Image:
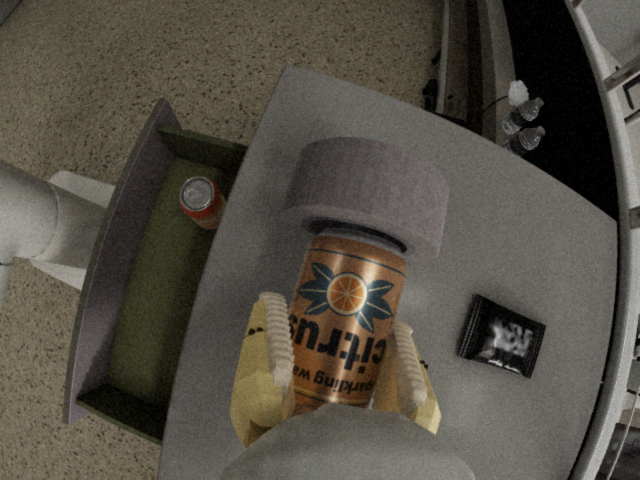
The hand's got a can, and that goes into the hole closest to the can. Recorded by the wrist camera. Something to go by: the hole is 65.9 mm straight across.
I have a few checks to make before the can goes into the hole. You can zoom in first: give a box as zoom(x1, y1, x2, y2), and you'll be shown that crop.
zoom(200, 180, 500, 480)
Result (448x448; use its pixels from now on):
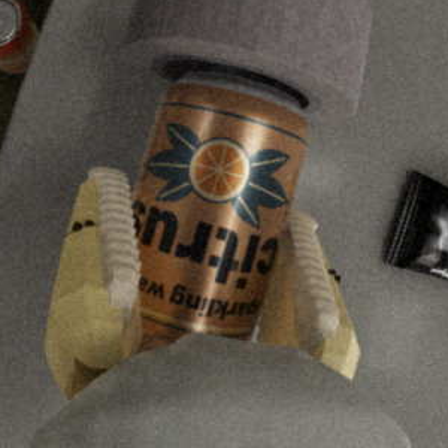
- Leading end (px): [241, 92]
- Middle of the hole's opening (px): [235, 88]
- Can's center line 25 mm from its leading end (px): [226, 148]
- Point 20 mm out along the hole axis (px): [224, 131]
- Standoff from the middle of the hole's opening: 0.002 m
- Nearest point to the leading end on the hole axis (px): [234, 92]
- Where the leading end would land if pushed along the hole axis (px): [242, 87]
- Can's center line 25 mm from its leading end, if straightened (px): [227, 148]
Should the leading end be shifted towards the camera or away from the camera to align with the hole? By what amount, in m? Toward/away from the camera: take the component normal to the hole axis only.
Unclear from this view: probably between 0.002 m towards and 0.010 m away. I'd look again from closer, or from another side.
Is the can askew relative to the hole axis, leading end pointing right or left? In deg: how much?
0°
